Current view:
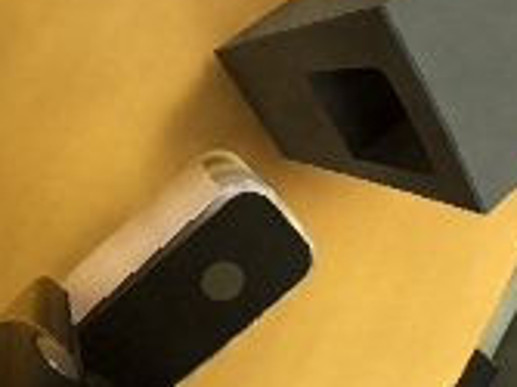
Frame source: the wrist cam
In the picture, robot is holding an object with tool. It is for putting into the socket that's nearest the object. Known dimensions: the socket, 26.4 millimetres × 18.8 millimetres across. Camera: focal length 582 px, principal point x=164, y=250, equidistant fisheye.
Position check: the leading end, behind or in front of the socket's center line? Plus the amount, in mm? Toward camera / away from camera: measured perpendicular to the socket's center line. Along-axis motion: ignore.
in front, 2.3 mm

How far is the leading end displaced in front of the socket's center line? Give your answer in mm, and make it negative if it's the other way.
2.3

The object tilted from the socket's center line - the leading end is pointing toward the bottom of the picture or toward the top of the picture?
up

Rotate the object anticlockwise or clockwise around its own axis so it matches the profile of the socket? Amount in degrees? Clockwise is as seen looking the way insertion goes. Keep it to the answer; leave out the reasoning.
0°

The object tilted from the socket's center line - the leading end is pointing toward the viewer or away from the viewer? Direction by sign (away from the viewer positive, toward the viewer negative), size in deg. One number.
-11

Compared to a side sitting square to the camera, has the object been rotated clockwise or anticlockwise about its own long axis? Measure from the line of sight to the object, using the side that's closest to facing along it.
clockwise

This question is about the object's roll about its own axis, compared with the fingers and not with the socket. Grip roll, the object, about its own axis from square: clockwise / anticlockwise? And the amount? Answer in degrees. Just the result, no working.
0°
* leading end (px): x=272, y=192
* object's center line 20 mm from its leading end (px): x=172, y=280
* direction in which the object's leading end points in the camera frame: [0.73, -0.65, -0.18]
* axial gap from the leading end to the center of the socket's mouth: 20.2 mm
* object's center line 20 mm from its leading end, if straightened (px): x=163, y=274
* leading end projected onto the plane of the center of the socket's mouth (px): x=370, y=116
